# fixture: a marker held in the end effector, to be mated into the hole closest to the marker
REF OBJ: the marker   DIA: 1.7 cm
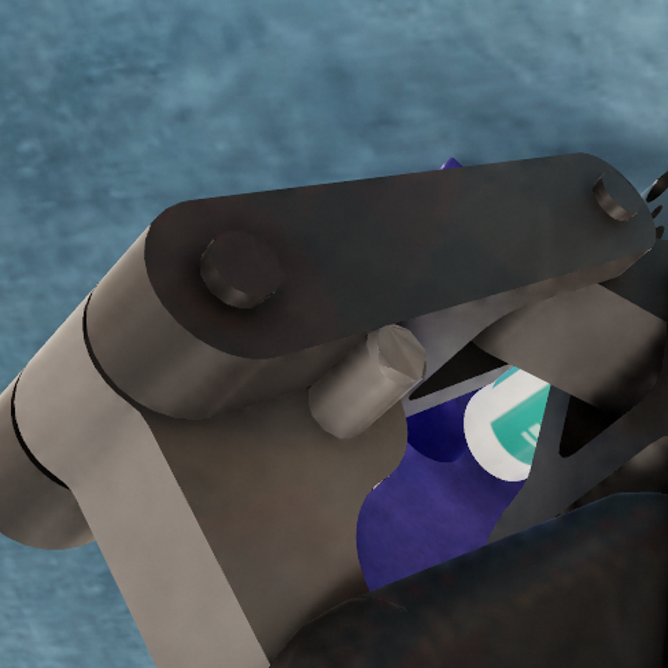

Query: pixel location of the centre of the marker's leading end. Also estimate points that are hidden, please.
[503, 433]
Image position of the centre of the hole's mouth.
[428, 416]
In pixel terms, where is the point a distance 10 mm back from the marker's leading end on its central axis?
[537, 411]
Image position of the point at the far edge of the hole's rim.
[452, 397]
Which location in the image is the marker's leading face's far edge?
[531, 409]
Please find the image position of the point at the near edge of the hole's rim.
[403, 437]
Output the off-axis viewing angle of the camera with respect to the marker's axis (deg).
41
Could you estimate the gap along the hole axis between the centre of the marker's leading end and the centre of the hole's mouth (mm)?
12
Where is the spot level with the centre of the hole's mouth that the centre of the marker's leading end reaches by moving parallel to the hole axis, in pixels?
[460, 471]
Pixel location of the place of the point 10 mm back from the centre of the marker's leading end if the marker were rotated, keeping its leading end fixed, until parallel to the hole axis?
[541, 401]
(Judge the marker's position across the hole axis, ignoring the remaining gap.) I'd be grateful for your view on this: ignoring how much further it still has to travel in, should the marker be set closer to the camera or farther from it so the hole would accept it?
farther
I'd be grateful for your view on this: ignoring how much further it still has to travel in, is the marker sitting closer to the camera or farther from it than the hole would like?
closer
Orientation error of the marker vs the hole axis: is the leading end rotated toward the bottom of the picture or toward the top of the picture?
up
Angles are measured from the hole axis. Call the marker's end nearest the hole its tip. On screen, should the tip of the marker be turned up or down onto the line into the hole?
down
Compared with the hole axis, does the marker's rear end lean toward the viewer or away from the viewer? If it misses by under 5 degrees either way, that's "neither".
toward
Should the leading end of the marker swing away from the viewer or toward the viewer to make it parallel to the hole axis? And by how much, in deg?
15 degrees toward
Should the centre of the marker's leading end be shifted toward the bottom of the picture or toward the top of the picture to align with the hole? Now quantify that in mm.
11 mm up
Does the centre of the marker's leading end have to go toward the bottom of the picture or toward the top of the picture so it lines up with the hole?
up
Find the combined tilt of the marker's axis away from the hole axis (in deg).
16
